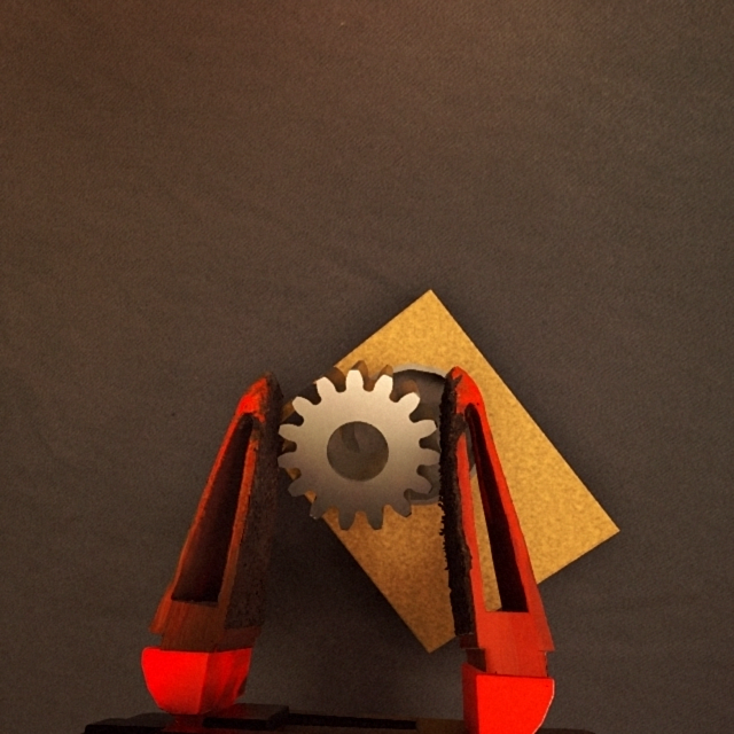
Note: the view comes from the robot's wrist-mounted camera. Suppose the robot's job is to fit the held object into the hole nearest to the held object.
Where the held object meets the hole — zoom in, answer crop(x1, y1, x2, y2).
crop(80, 210, 500, 630)
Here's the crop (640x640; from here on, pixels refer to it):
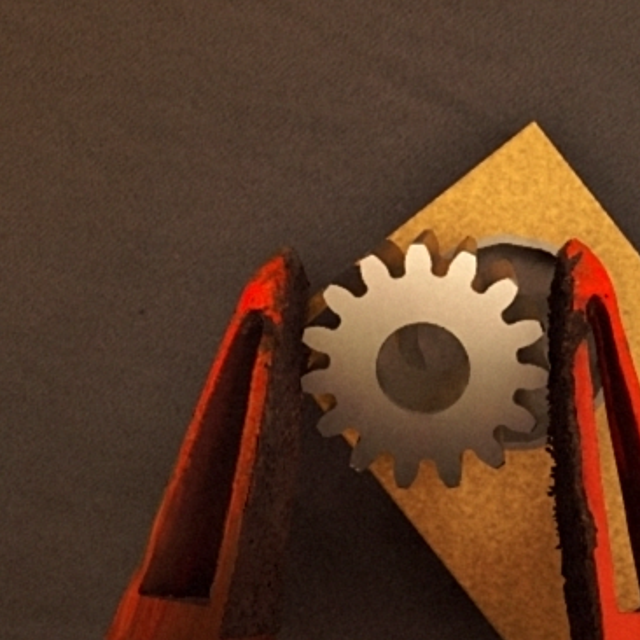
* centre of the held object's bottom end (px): [432, 334]
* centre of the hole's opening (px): [506, 344]
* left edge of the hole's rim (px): [406, 341]
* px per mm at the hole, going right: 4.7
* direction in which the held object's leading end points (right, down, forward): [0.06, -0.09, 0.99]
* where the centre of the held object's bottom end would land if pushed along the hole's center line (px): [439, 323]
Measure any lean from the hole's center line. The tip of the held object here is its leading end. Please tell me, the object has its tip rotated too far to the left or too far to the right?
Too far to the left.
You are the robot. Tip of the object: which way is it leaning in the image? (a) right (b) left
b
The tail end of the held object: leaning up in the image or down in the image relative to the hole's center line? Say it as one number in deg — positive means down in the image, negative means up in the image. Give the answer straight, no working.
0
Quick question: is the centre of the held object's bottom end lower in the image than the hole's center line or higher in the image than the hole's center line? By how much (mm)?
4.2 mm higher
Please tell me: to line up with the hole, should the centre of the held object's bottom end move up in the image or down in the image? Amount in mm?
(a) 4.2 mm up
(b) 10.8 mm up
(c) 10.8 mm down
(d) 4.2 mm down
d
